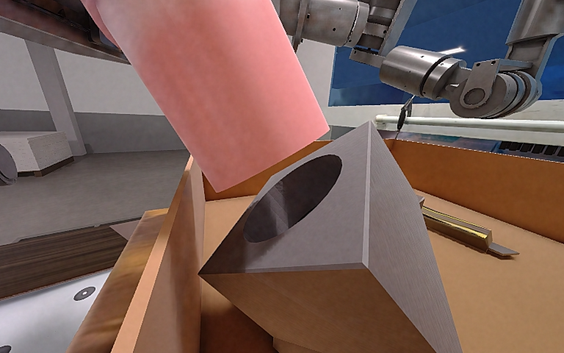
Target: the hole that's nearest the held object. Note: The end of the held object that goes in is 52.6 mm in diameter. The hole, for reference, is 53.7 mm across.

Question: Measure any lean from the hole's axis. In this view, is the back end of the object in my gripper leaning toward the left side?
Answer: No

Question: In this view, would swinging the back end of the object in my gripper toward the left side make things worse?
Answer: No

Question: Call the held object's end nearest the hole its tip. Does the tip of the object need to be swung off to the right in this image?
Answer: Yes.

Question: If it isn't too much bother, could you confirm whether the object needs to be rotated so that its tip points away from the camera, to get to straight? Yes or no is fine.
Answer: Yes

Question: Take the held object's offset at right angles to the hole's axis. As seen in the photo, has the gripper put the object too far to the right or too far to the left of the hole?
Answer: It has put it too far to the right.

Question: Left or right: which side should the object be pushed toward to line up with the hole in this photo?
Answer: left

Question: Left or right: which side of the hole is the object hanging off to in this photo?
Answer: right
